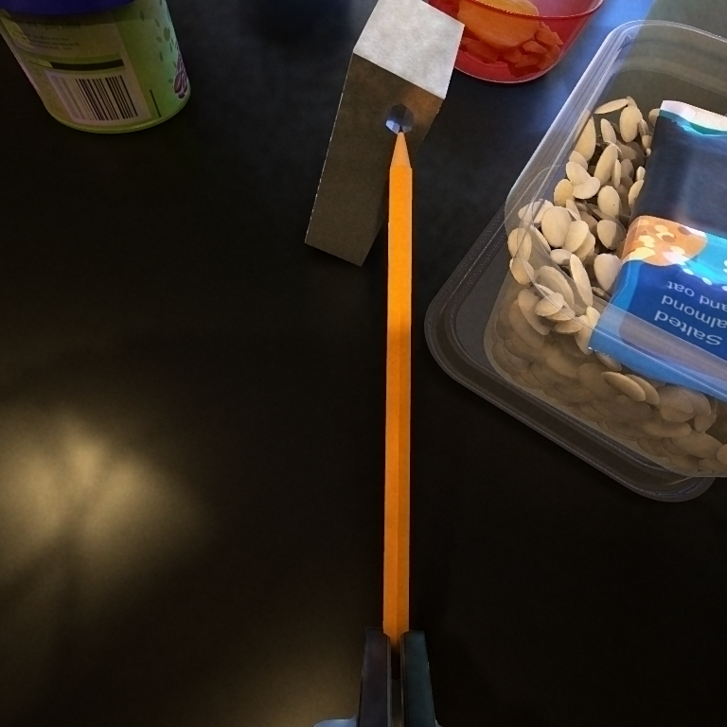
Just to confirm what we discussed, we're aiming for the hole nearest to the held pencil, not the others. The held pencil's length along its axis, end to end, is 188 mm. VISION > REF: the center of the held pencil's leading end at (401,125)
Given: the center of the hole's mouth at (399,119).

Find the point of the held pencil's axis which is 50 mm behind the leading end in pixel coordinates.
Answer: (399,275)

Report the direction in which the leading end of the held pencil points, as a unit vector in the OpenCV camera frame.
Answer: [0.02, -0.99, 0.10]

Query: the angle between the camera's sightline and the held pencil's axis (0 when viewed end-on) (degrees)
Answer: 52°

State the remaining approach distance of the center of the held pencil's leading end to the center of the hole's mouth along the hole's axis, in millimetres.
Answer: 3 mm

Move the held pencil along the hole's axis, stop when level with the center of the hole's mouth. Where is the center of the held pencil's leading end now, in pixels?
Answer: (402,120)

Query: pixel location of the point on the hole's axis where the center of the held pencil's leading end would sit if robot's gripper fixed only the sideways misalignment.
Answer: (397,124)

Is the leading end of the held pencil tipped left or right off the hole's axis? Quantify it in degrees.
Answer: Left, 17°

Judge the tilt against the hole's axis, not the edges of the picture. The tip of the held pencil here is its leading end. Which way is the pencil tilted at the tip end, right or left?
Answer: Left

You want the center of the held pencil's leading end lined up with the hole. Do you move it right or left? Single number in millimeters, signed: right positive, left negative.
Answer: -1

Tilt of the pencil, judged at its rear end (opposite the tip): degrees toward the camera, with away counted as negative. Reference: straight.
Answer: -18°

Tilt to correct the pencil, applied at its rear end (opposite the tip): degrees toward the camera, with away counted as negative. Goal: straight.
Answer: 18°
